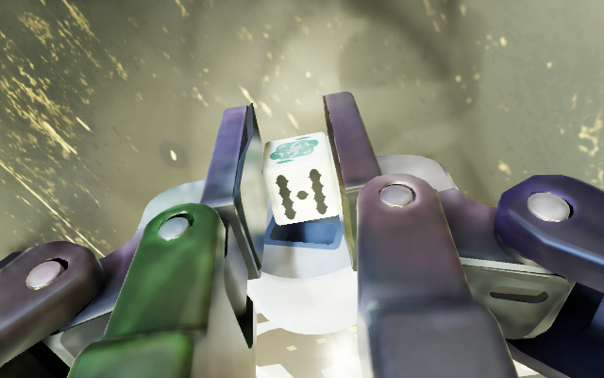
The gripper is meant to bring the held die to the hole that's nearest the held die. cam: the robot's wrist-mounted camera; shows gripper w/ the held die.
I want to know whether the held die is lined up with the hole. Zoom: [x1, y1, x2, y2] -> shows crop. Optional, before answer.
[220, 110, 370, 260]
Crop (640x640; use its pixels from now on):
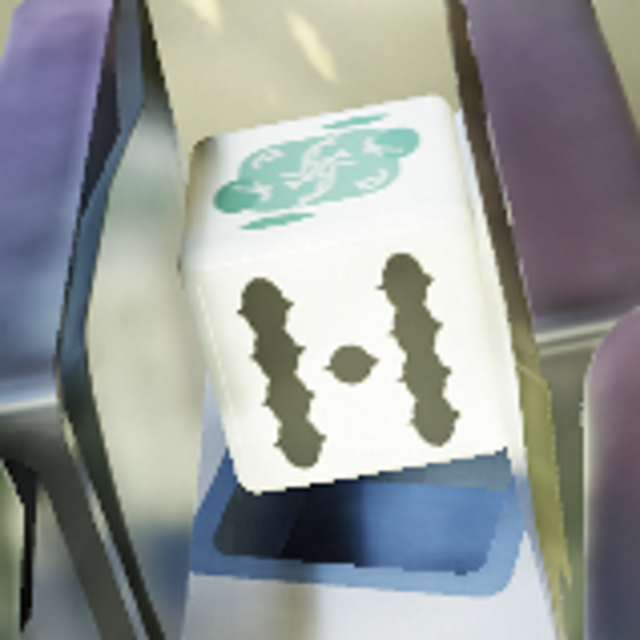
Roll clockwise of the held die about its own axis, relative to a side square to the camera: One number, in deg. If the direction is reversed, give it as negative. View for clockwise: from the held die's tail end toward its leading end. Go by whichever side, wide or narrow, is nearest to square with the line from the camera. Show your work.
Across its leading end, its midline runs from (244, 424) to (503, 379)
Square to the camera, that would run from (244, 429) to (501, 374)
So it's rolled about 4° clockwise
So: 4
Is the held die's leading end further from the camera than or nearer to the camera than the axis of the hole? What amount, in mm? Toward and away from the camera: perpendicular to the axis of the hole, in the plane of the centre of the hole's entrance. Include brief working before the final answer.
Leading end at (373, 402), hole at (377, 466)
Gap along the axis ≈ 5.2 mm
Pushed straight in, it lands at (385, 466)
Its miss has a component of 2.3 px nearer to the camera
Scale that way ≈ 10.56 px/mm
Offset = 2.3 / 10.56 = 0.2 mm
So: 0.2 mm nearer
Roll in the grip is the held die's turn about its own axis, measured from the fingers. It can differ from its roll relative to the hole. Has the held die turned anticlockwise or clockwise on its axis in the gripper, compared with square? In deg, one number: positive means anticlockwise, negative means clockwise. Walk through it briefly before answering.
Across its leading end, its midline runs from (244, 424) to (503, 379)
Square in the fingers, that would run from (244, 423) to (503, 381)
So it's rolled about 1° anticlockwise
So: 1
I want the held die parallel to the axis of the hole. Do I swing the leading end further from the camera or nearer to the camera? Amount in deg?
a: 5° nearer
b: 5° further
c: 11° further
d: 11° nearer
b
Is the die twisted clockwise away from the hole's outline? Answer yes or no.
No
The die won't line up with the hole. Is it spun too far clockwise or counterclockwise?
It's spun 18° too far counterclockwise.
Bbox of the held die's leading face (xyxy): [241, 311, 518, 504]
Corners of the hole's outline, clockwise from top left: (288, 372), (538, 384), (481, 576), (204, 553)
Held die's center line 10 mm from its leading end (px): (342, 260)
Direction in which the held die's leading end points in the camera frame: [0.18, 0.83, 0.52]
